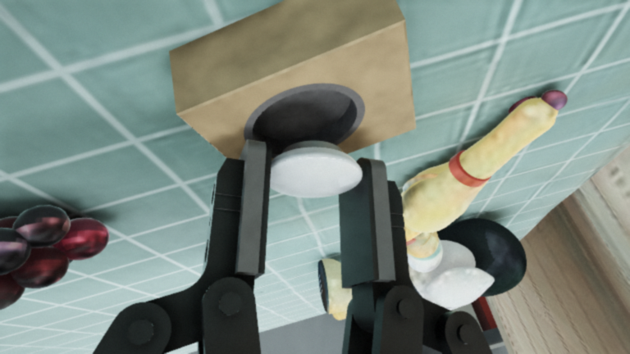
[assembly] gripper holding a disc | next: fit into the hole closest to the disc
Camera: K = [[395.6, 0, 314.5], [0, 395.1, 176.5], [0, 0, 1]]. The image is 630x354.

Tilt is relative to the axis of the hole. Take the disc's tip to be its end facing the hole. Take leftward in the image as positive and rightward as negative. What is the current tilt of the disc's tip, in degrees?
-13°
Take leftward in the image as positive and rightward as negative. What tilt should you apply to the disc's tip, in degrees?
13°
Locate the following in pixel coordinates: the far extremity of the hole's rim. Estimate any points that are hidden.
[312, 151]
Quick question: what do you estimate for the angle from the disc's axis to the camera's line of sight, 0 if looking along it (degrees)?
62 deg
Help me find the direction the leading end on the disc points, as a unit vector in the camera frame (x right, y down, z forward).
[-0.02, -0.91, 0.42]
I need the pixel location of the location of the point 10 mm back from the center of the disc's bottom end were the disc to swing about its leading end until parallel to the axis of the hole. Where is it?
[320, 184]
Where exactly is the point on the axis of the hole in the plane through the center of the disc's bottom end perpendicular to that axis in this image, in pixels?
[311, 146]
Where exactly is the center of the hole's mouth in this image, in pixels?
[305, 125]
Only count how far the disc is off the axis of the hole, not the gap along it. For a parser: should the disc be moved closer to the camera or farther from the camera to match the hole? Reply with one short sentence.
It should be moved closer to the camera.
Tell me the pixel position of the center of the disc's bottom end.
[312, 156]
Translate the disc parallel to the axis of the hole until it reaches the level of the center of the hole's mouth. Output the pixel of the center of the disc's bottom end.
[306, 136]
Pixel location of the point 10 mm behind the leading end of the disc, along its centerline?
[313, 186]
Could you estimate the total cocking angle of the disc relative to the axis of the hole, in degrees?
13 deg
